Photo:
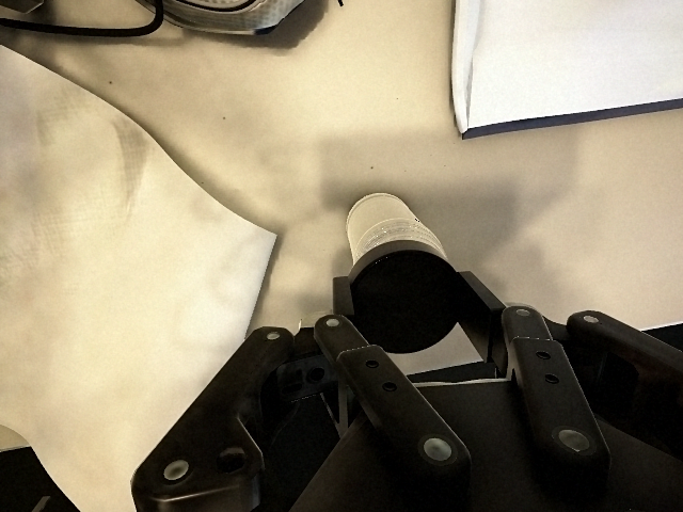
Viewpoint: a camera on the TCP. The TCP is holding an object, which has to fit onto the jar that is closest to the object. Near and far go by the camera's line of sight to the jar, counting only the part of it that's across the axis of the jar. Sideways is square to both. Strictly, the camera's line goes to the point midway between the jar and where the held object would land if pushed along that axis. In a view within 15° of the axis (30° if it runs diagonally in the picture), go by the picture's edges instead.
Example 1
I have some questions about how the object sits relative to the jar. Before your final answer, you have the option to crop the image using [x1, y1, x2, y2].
[290, 180, 490, 380]
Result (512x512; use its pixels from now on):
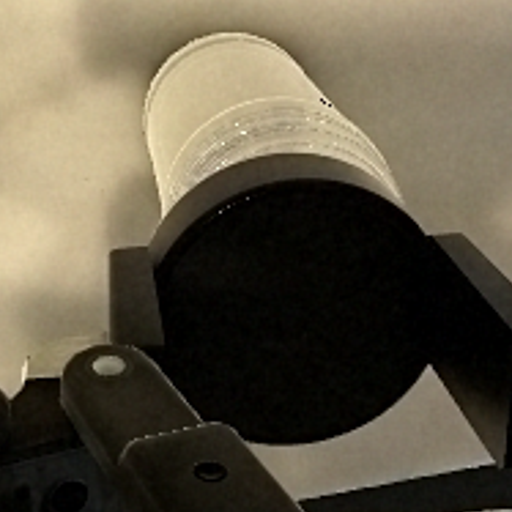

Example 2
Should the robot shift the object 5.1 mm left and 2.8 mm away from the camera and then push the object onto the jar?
Not yet. That move goes the wrong way. Tilt the object's back end 2.5° towards the camera, pivoting on its leading end. Move the object 5.1 mm right and 2.8 mm away from the camera. Then slide it straight on.

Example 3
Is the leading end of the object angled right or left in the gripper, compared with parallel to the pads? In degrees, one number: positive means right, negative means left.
-0.3

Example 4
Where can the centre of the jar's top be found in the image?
[297, 252]

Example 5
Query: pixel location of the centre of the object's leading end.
[281, 285]

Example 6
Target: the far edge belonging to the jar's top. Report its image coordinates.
[339, 342]

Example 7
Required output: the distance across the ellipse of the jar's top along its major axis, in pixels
227 px

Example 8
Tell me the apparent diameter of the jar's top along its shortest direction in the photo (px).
203 px

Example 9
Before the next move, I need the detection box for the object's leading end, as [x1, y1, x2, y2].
[140, 151, 423, 405]

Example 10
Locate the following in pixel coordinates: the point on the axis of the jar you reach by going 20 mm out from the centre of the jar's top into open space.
[321, 298]

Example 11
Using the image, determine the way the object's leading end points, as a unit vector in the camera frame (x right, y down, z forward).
[-0.05, -0.38, 0.92]

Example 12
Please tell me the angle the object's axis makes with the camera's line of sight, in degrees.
29.8°

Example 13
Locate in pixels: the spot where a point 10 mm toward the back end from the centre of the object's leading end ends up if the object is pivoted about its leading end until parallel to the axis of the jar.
[292, 311]

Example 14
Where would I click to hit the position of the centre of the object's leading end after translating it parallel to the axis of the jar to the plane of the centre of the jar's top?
[267, 251]
